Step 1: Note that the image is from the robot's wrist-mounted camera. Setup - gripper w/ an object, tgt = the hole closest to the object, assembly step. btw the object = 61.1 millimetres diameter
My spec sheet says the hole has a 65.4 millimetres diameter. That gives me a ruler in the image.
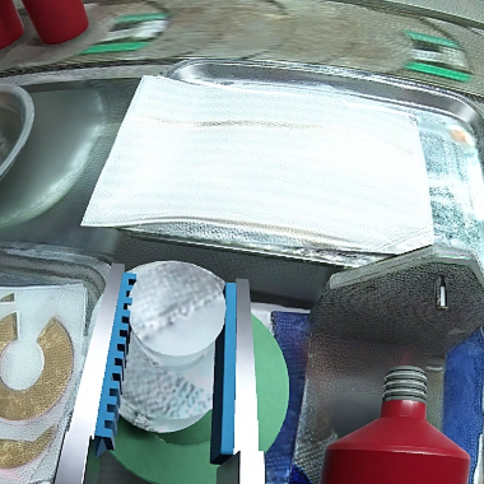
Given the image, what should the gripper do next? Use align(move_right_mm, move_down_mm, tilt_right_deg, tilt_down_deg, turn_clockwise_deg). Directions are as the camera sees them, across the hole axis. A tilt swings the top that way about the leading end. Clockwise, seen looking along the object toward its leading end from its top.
align(10.3, 4.0, -13, -3, 0)

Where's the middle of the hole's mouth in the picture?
(185, 386)

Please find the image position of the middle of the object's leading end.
(162, 374)

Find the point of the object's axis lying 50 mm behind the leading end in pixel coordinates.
(166, 354)

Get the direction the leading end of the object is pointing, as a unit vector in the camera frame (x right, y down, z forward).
[-0.09, 0.39, 0.91]

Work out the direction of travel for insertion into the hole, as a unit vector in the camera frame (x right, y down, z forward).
[0.14, 0.44, 0.89]

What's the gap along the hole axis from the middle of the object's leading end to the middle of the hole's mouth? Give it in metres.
Unclear from nearly end-on: roughly 0.0060 to 0.0290 m. A side view would settle it.

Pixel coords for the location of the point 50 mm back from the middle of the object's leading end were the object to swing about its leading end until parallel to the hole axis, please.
(139, 347)

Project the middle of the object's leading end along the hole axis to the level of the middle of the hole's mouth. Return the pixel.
(167, 380)
